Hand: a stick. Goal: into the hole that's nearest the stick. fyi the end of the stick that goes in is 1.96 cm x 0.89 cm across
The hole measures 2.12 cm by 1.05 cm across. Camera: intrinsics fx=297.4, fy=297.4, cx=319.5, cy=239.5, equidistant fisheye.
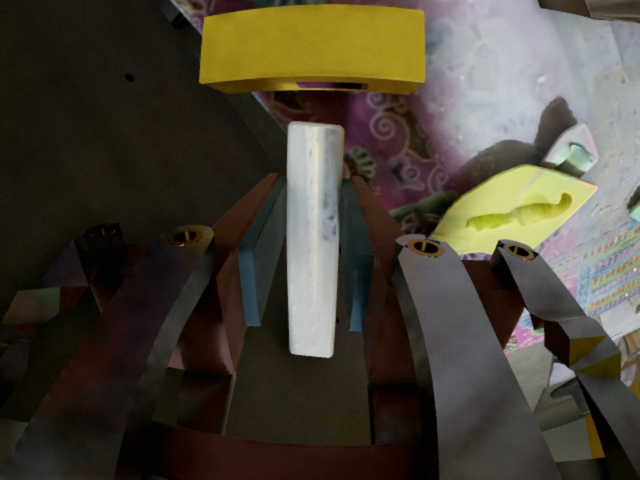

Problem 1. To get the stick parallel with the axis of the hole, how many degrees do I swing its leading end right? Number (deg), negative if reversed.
0

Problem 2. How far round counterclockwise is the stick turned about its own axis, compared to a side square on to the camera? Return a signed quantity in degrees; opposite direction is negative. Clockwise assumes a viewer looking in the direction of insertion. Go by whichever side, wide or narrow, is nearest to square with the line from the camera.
+3

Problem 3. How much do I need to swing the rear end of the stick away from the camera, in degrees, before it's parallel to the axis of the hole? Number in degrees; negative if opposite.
0

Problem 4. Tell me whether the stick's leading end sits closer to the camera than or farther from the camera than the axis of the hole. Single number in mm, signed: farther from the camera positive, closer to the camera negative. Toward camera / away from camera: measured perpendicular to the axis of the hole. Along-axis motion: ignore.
-5

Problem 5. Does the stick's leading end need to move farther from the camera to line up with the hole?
yes

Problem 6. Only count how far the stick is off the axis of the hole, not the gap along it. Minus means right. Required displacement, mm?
-6 mm

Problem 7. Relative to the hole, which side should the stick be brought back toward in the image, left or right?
Right

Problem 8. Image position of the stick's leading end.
x=315, y=122

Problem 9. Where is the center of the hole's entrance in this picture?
x=332, y=85

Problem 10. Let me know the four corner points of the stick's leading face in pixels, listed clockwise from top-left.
x=288, y=120, x=342, y=122, x=341, y=124, x=291, y=122

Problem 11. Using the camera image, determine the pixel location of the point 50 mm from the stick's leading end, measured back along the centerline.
x=311, y=255

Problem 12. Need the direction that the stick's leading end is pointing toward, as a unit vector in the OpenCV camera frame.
[0.04, -0.95, -0.30]

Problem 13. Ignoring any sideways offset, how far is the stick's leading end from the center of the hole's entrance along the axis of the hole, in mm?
15 mm

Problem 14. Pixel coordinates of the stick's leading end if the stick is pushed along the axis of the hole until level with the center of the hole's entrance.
x=316, y=82
